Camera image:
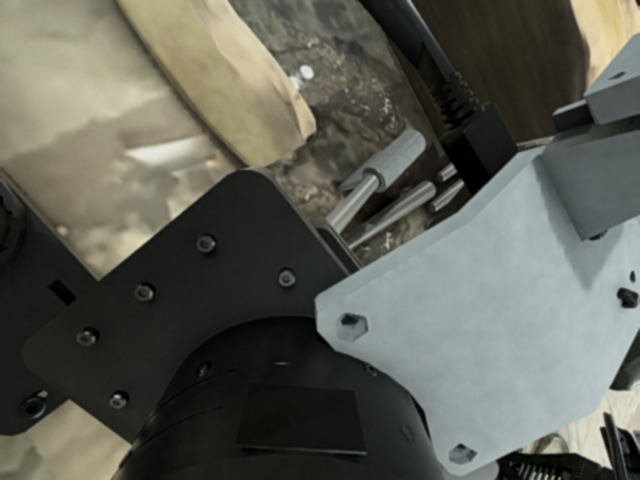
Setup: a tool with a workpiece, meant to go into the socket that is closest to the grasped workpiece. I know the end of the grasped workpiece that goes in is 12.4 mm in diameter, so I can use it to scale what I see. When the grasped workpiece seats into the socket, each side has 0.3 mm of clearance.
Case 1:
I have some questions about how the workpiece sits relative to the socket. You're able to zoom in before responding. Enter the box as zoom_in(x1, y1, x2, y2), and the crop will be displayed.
zoom_in(310, 130, 410, 230)
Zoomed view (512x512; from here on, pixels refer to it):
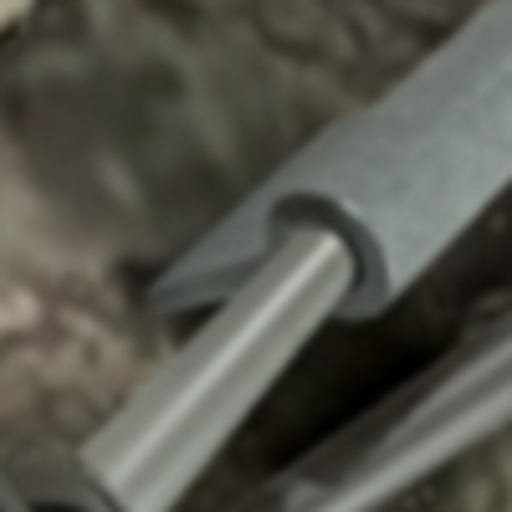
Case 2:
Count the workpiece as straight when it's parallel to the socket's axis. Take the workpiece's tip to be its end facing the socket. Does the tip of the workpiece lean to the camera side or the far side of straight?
It leans to the far side, by 7°.
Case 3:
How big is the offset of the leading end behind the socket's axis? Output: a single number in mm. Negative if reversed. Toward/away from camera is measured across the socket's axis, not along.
-6
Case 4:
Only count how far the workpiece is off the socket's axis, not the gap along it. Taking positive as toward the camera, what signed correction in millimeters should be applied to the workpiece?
-6 mm
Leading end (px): (324, 257)
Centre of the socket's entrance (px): (326, 257)
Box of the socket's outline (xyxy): [289, 219, 364, 295]
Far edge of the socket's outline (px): (306, 277)
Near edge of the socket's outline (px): (348, 236)
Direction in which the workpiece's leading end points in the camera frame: [0.58, -0.65, 0.49]
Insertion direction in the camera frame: [0.65, -0.65, 0.39]
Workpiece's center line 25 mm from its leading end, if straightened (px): (217, 361)
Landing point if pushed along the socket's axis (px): (343, 238)
